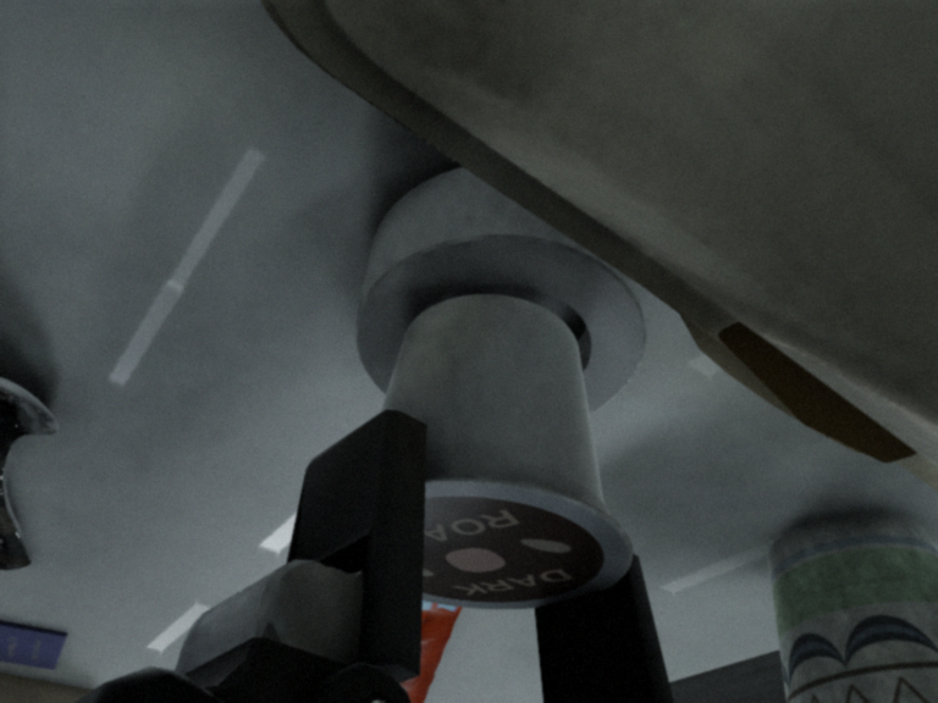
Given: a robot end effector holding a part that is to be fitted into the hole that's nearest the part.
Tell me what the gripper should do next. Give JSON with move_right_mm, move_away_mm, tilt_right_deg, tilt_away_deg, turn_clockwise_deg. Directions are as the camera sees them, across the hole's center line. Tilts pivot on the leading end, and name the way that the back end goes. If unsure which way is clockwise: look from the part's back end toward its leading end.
{"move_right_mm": 1.8, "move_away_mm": 3.3, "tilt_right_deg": 2, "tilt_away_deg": -2, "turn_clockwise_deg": 0}
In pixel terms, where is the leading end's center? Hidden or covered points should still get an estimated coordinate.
(490, 354)
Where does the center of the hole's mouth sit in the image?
(498, 351)
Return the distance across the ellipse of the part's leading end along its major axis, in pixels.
177 px
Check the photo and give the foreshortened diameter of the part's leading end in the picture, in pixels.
112 px
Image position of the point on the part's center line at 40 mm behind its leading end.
(478, 532)
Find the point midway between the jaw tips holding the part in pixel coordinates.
(486, 498)
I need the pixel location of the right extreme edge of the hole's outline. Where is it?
(591, 353)
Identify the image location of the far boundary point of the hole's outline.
(497, 407)
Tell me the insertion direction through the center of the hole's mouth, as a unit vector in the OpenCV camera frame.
[0.04, -0.74, 0.67]
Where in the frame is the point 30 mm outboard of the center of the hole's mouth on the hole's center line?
(497, 469)
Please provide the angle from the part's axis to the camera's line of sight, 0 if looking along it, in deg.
50°
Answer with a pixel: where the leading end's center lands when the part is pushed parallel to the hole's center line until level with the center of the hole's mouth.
(490, 341)
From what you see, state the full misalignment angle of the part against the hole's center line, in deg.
3°
